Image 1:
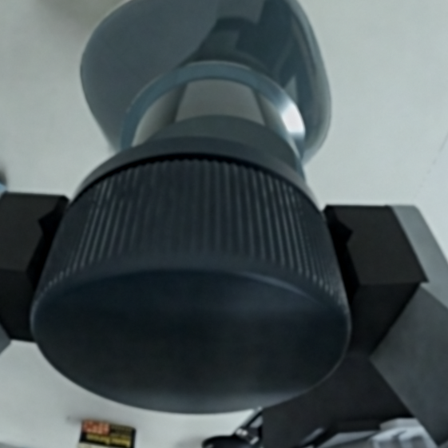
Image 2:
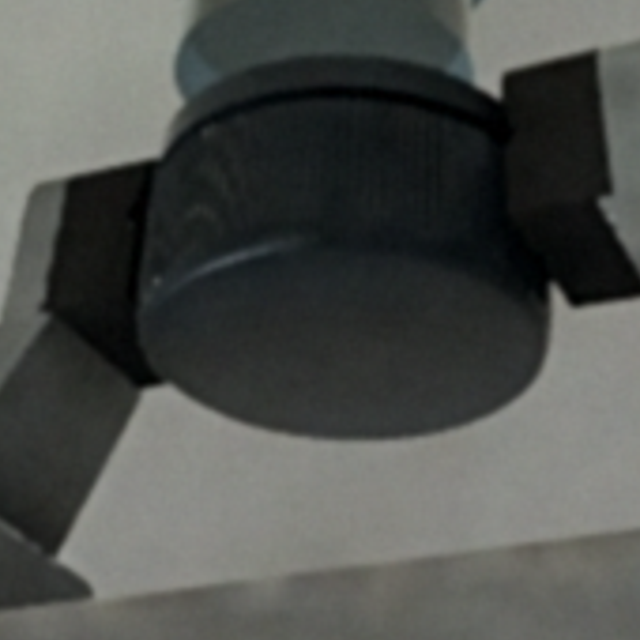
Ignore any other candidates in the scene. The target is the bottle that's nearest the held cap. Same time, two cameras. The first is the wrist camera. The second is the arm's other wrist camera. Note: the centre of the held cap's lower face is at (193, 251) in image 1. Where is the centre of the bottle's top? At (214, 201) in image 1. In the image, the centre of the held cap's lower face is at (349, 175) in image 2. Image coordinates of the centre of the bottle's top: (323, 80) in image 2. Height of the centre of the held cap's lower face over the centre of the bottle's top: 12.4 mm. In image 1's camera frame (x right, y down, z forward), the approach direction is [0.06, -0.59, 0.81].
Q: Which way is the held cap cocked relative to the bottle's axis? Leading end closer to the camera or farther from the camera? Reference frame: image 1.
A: Closer

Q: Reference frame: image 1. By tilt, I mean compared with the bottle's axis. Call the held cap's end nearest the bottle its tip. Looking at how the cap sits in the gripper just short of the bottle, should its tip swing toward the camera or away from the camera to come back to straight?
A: Its tip should swing 2.2° away from the camera.
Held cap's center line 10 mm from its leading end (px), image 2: (346, 265)
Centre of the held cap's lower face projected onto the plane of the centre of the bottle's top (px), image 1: (195, 200)
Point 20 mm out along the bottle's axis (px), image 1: (217, 292)
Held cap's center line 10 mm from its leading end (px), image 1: (191, 307)
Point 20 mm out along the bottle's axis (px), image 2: (316, 251)
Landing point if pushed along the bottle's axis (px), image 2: (351, 73)

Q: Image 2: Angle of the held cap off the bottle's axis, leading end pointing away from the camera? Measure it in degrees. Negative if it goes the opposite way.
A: +2.1

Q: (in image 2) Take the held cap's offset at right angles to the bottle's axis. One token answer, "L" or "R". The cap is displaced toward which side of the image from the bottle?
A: R

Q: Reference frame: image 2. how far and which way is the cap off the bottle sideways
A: 3 mm right
